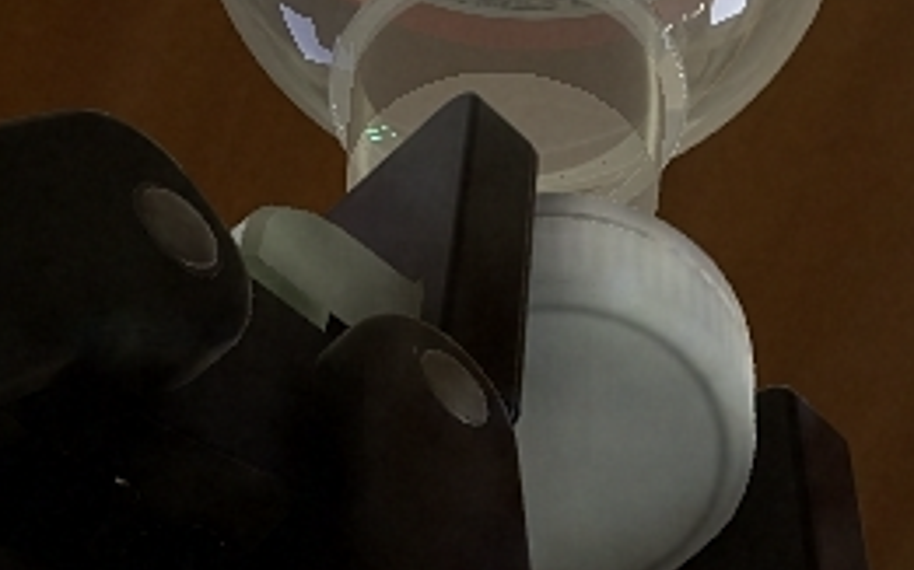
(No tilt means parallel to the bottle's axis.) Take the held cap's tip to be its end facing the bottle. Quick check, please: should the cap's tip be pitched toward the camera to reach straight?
Yes

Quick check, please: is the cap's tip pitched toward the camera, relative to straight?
No

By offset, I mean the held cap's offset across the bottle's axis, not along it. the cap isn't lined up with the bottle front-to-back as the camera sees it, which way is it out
back, away from the camera

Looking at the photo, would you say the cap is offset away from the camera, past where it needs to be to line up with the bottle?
Yes

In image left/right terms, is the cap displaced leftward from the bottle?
No
